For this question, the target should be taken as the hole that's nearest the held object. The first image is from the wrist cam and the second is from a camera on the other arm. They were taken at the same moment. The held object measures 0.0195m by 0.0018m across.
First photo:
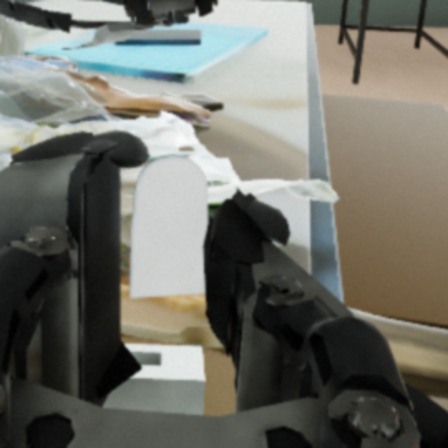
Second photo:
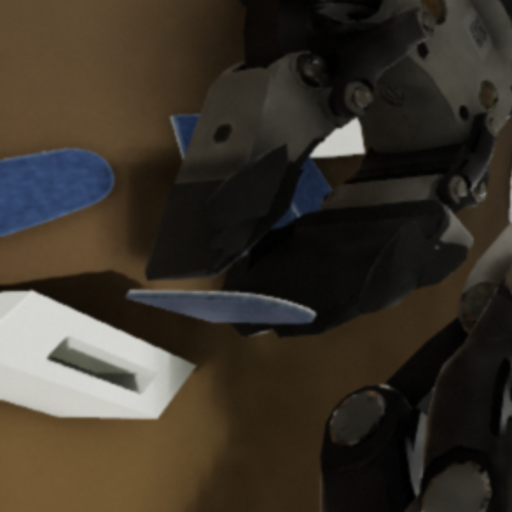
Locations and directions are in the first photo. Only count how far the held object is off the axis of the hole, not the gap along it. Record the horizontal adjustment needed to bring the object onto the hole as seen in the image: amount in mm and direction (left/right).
12.1 mm left

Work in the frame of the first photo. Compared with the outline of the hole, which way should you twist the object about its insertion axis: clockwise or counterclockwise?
Twist it clockwise.

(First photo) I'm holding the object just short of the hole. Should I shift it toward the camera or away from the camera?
I should shift it away from the camera.

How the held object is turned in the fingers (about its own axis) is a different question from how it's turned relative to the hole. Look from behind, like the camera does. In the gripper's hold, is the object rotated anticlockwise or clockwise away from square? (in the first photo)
It's rotated anticlockwise by 11 degrees.

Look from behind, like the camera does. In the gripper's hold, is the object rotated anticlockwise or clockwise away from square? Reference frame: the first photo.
It's rotated anticlockwise by 11 degrees.

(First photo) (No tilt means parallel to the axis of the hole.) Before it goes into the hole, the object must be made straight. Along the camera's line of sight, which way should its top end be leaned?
Toward the camera

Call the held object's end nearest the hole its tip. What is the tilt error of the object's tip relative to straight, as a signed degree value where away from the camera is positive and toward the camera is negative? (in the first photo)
-3°

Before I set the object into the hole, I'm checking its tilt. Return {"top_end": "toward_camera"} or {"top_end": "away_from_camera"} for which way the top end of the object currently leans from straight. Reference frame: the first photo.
{"top_end": "away_from_camera"}
